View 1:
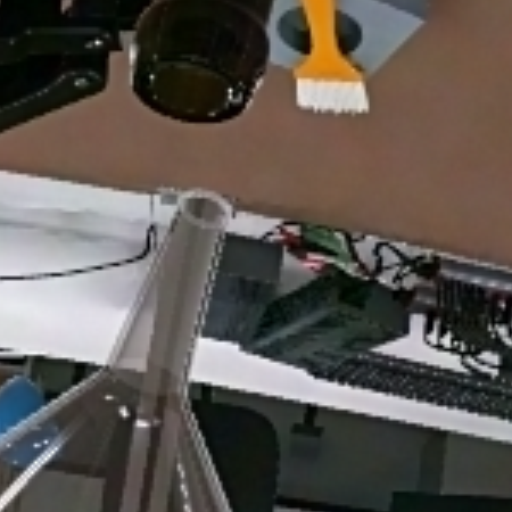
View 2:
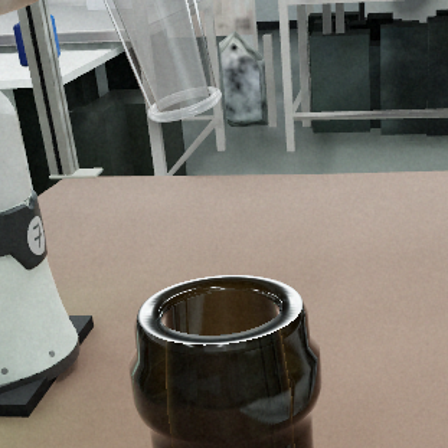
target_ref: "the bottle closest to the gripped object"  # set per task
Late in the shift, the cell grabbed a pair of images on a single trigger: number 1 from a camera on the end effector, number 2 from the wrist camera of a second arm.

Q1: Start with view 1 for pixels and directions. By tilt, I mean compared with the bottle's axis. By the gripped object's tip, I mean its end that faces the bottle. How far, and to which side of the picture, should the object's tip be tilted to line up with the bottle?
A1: 7° to the left
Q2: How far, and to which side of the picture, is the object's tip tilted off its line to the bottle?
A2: 7° to the right
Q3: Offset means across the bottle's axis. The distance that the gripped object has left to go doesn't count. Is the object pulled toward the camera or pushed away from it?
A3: pulled
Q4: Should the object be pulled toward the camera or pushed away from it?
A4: pushed
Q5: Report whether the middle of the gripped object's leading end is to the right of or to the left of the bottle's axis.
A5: right
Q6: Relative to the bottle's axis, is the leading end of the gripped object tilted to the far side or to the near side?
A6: far side
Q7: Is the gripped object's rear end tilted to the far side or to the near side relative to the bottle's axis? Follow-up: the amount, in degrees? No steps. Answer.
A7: near side, 10°
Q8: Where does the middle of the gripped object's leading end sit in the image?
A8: (205, 206)
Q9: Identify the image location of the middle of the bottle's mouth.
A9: (189, 92)
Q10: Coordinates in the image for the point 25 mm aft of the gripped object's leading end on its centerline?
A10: (171, 300)
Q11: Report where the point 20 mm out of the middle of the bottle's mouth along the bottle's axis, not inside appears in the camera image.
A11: (171, 165)
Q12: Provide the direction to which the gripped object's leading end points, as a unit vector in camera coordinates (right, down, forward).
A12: [0.18, -0.89, 0.41]
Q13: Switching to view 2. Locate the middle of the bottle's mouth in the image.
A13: (220, 307)
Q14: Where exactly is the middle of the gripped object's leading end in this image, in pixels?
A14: (186, 108)
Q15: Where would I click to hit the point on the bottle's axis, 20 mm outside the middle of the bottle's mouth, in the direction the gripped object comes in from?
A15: (208, 191)
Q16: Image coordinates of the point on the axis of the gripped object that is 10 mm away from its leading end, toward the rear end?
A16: (166, 46)
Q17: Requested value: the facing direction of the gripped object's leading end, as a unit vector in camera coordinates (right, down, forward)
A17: [0.24, 0.81, 0.53]
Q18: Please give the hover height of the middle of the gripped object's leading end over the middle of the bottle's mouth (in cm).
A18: 3.1 cm
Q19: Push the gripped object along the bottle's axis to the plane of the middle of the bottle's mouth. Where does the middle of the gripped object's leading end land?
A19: (205, 285)
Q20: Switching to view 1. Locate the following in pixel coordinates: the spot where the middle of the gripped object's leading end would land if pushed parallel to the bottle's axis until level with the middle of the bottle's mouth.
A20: (231, 89)
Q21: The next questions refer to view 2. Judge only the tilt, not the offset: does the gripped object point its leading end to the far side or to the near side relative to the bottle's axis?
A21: far side
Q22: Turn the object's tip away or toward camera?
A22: toward
